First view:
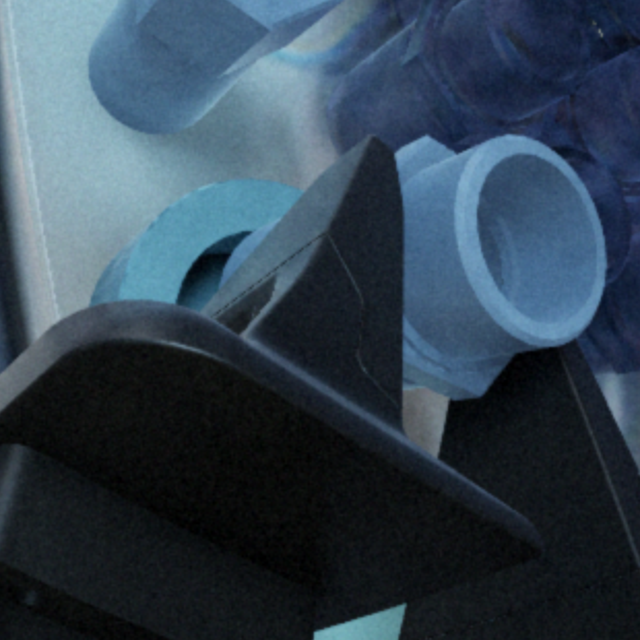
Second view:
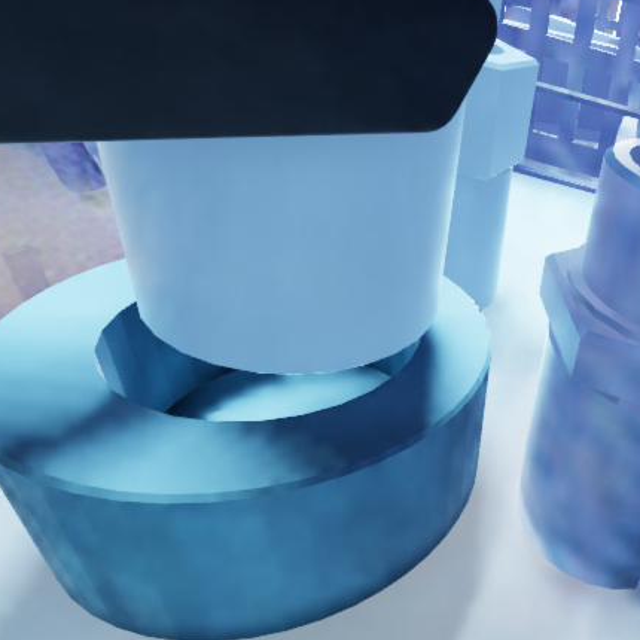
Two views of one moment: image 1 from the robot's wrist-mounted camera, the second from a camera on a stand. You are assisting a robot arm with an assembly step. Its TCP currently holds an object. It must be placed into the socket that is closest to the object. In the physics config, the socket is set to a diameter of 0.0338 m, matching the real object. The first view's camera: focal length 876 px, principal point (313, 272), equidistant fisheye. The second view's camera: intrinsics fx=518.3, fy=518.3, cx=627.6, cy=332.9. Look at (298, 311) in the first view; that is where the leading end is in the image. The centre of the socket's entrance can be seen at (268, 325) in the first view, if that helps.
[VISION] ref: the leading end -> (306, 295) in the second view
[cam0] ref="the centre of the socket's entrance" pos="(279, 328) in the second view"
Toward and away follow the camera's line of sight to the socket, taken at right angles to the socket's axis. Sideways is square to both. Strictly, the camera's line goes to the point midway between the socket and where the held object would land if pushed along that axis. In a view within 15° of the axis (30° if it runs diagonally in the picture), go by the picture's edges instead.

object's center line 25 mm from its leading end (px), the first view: (387, 284)
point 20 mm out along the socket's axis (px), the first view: (322, 306)
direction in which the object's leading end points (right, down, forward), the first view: [-0.53, 0.19, 0.83]
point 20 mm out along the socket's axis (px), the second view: (257, 176)
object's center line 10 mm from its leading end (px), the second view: (304, 223)
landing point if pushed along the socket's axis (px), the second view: (310, 331)
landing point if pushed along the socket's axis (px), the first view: (284, 317)

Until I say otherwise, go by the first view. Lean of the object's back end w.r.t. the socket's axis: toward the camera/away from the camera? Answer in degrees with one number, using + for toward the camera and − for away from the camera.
-4

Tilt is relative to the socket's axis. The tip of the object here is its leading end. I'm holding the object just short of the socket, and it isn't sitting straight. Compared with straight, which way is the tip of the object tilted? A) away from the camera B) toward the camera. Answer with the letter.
B

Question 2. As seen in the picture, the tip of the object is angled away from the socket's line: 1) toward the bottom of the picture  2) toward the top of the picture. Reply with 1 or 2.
2

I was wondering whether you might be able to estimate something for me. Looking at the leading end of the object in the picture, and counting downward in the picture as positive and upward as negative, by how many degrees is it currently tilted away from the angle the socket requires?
-2°

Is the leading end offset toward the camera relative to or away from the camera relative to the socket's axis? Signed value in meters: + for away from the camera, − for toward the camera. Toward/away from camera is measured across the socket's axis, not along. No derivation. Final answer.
0.0035

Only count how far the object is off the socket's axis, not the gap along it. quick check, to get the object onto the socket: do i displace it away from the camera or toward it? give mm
toward the camera, 3.5 mm

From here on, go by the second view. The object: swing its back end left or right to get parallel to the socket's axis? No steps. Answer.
left

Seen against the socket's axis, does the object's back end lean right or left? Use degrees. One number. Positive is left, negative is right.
-3
